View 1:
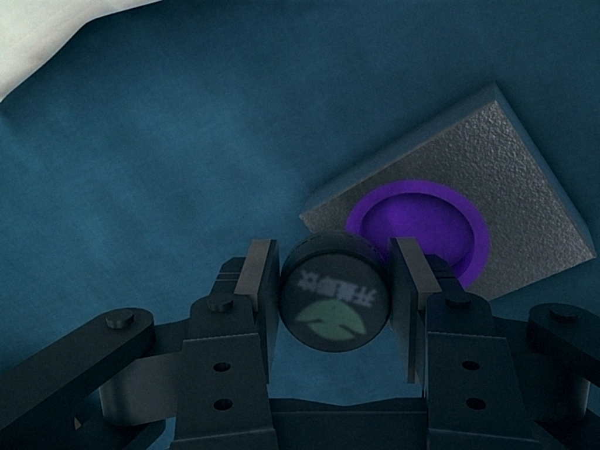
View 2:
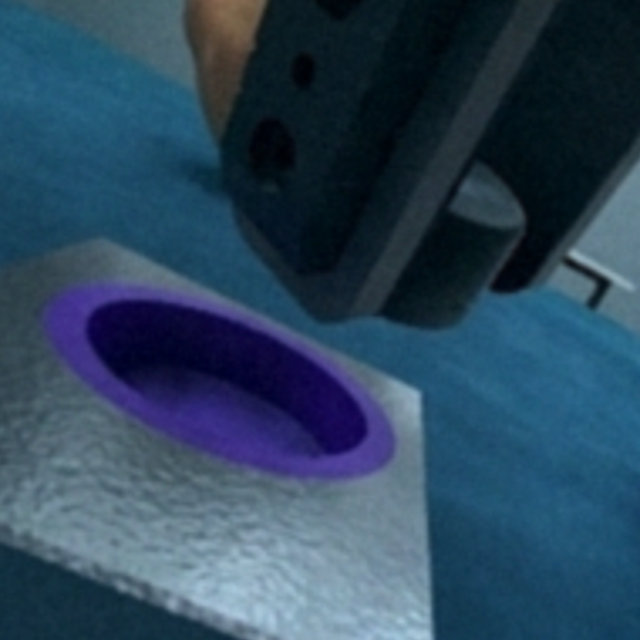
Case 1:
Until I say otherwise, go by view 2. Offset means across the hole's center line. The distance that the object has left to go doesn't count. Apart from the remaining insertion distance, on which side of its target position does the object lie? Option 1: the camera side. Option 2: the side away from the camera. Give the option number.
2
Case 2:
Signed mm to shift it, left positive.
9.5 mm
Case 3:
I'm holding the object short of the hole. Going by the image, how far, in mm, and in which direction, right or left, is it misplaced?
9.5 mm, right
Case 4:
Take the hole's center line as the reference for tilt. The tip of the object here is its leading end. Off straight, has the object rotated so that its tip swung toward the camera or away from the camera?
Away from the camera
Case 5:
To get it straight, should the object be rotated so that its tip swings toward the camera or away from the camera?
Toward the camera
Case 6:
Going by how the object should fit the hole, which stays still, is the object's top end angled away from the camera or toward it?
The top end is angled 17 degrees toward the camera.
